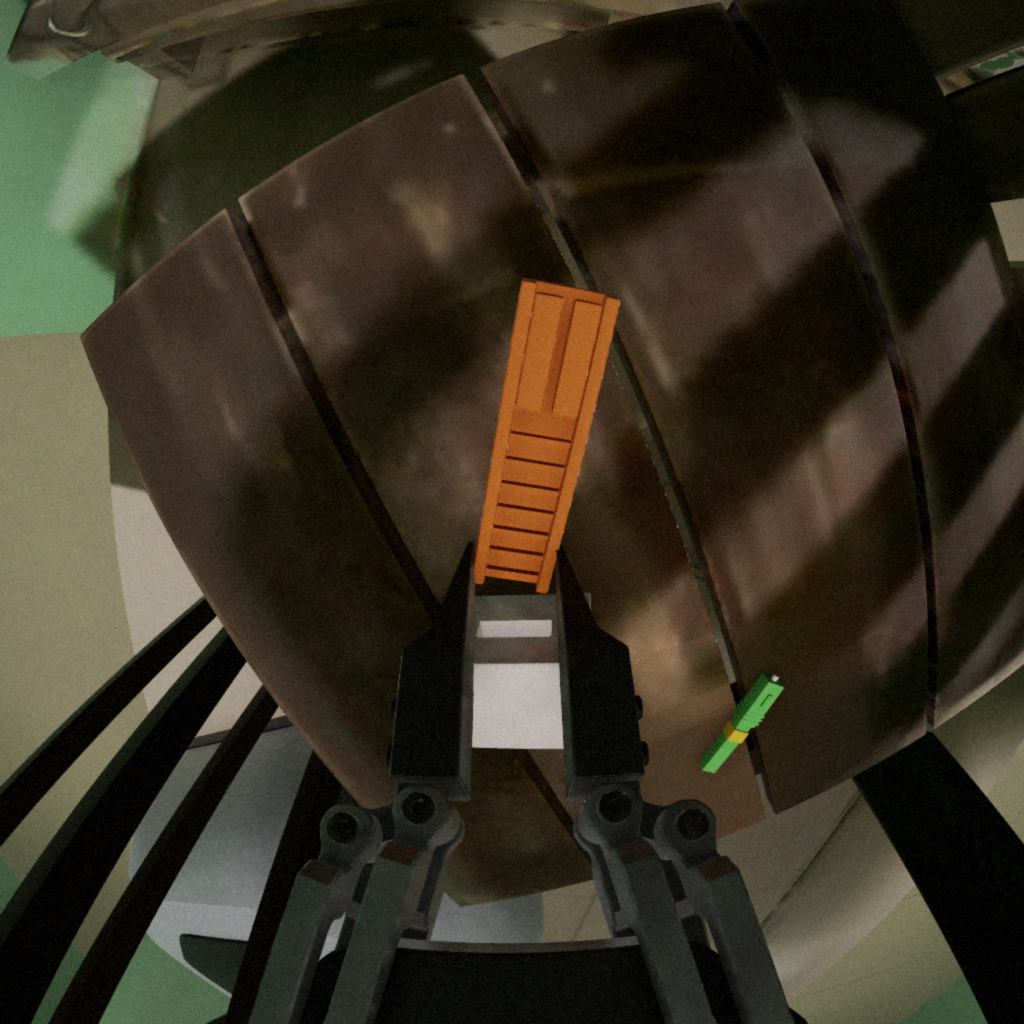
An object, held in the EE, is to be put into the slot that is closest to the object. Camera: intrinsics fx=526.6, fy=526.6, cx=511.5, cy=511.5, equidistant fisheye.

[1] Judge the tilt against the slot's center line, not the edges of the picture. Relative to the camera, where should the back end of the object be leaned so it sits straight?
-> Away from the camera
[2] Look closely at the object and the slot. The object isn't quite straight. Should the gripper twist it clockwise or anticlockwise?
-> clockwise
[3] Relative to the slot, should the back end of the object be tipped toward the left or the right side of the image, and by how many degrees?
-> Toward the left side, 15 degrees
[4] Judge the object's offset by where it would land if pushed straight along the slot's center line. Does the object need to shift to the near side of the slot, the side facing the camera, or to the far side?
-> near
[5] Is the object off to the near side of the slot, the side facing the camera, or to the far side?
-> far
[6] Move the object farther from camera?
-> No
